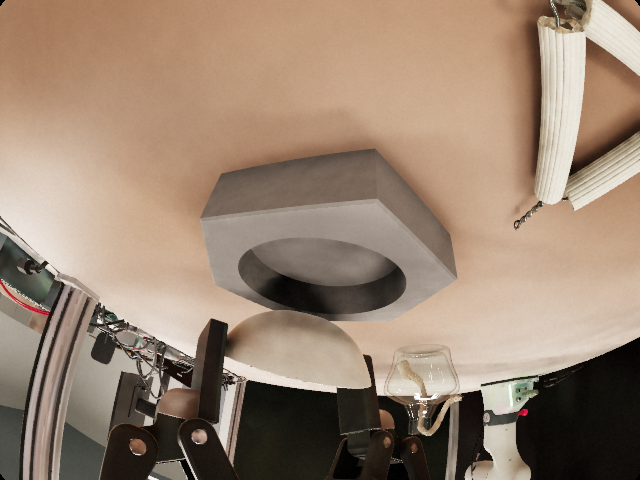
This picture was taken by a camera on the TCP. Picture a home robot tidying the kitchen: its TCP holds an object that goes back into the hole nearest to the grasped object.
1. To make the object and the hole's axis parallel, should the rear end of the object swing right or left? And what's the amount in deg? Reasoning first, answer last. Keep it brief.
Leading end at [305, 315]
20 mm back along its center line: [295, 359]
If it were straight, that would be at [299, 360]
The difference has a component of 4.2 px left
At about 2.4 px/mm, that's 4.2 / 2.4 = 1.8 mm
Its rear end leans asin(1.8 / 20) = 5° that way, so its leading end points right
Answer: 5° right
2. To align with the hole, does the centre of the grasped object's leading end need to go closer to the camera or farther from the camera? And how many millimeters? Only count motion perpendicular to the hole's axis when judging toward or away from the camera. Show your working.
Leading end at [305, 315], hole at [320, 286]
Gap along the axis ≈ 5.6 mm
Pushed straight in, it lands at [307, 303]
Its miss has a component of 19.1 px farther from the camera
Scale that way ≈ 0.92 px/mm
Offset = 19.1 / 0.92 = 20.8 mm
Answer: 20.8 mm closer
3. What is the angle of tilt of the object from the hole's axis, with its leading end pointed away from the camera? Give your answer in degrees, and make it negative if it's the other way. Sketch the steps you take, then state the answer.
If it were straight, the object would be seen about 72° from end-on
It's seen about 83° from end-on
Its rear end leans 83 - 72 = 11° farther from the camera, so its leading end points closer to the camera
Answer: -11
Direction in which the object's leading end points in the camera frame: [0.21, -0.90, 0.39]
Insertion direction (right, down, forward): [0.11, -0.82, 0.56]
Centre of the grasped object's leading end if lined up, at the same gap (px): [319, 299]
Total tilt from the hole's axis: 12°
